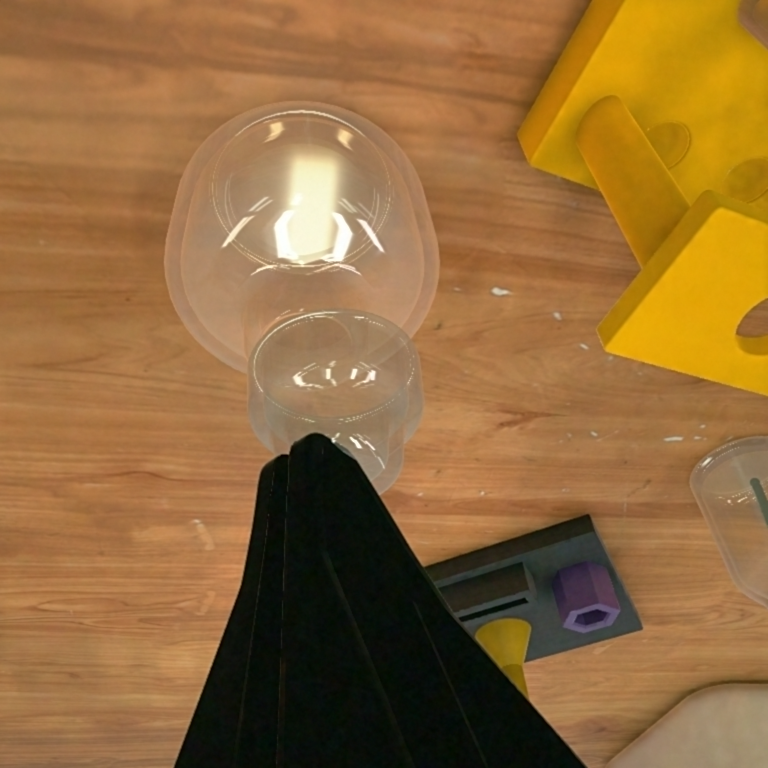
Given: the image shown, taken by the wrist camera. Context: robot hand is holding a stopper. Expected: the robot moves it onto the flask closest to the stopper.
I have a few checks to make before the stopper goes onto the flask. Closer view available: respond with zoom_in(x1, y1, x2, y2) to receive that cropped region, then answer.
zoom_in(190, 210, 490, 510)
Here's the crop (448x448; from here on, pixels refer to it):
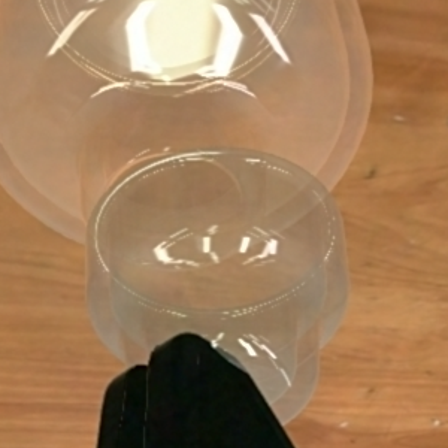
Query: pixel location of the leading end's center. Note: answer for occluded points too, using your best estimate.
(215, 237)
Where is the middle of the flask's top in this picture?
(174, 213)
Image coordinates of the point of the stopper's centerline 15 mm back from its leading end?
(220, 314)
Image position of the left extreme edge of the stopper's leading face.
(85, 243)
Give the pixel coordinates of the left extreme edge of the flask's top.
(84, 216)
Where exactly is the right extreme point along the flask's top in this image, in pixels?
(264, 209)
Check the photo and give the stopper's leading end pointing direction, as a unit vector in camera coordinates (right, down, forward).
[-0.09, -0.75, 0.66]
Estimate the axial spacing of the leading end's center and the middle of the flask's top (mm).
14.5
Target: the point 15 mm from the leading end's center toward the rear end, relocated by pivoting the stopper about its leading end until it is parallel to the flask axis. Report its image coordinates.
(220, 310)
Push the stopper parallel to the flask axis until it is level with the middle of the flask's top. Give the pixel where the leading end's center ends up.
(211, 174)
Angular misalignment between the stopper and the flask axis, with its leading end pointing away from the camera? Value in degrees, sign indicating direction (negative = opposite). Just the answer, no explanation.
-3
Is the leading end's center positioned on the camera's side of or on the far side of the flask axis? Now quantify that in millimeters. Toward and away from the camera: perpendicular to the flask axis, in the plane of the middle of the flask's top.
8.2 mm to the camera's side
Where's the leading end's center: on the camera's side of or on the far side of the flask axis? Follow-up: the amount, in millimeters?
8.2 mm to the camera's side
